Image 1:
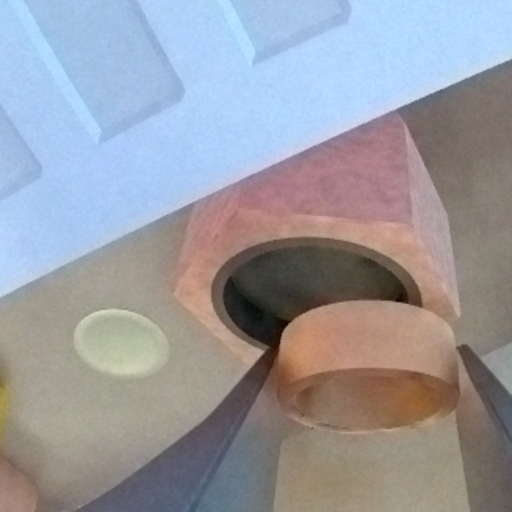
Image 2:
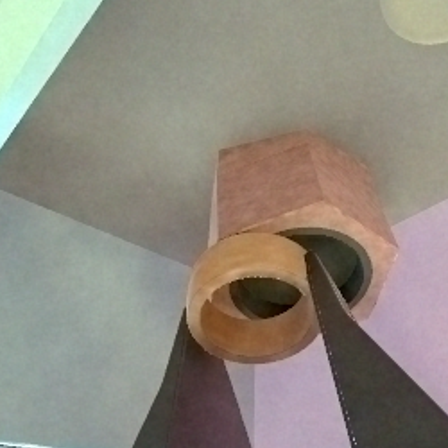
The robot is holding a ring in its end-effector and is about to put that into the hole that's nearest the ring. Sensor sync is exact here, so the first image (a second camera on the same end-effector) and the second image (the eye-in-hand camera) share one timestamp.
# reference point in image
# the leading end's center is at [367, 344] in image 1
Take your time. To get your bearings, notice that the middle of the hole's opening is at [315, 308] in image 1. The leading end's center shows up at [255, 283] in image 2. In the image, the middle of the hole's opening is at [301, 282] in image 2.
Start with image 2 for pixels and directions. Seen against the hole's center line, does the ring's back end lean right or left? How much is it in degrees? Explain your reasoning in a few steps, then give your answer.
Leading end at [255, 283]
10 mm back along its center line: [255, 305]
If it were straight, that would be at [257, 307]
The difference has a component of 1.2 px left
At about 3.31 px/mm, that's 1.2 / 3.31 = 0.4 mm
Its back end leans asin(0.4 / 10) = 2° that way, so its leading end points right
Answer: 2 deg left
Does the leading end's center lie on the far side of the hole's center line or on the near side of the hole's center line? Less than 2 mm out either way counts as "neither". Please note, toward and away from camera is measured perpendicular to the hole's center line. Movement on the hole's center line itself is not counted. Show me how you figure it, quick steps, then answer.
Image 2: leading end at [255, 283], hole at [301, 282]
Image 1: leading end at [367, 344], hole at [315, 308]
Let g be the gap along the axis, d the offset away from image 2's camera, and s the offset to the right in image 2
s ≈ -14.7 mm
In image 2 it looks -2.6 mm out along the axis: 0.73 g + 0.69 d + 0.04 s = -2.6
In image 1 it looks 7.7 mm out along the axis: 0.81 g - 0.56 d - 0.15 s = 7.7
Solving: g = 2.8 mm, d = -5.8 mm
Answer: Near side
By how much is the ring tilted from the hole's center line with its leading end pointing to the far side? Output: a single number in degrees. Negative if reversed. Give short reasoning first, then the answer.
Leading end at [255, 283]
10 mm back along its center line: [255, 305]
If it were straight, that would be at [257, 307]
The difference has a component of 1.7 px to the near side
At about 2.22 px/mm, that's 1.7 / 2.22 = 0.8 mm
Its back end leans asin(0.8 / 10) = 5° that way, so its leading end points to the far side
Answer: 5
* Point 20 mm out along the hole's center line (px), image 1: [311, 386]
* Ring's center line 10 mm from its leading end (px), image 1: [368, 382]
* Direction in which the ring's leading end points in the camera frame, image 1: [-0.02, -0.73, 0.68]
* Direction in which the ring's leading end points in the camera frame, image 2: [-0.05, -0.59, 0.81]
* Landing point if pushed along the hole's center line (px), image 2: [254, 277]
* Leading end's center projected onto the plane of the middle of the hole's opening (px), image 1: [367, 334]
